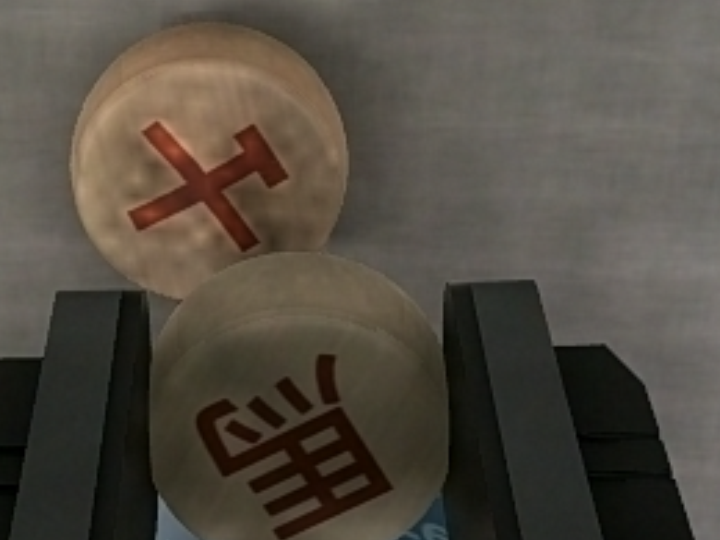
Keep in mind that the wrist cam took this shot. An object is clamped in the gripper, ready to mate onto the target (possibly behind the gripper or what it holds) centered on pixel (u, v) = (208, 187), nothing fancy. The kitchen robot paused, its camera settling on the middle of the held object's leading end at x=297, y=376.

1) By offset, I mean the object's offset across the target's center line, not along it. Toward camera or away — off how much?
10 mm away from the camera.

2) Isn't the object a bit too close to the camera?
No
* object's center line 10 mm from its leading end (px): x=299, y=444
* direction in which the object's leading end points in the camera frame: [-0.01, -0.39, 0.92]
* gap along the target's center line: 16 mm
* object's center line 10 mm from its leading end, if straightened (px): x=299, y=444
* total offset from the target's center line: 12 mm
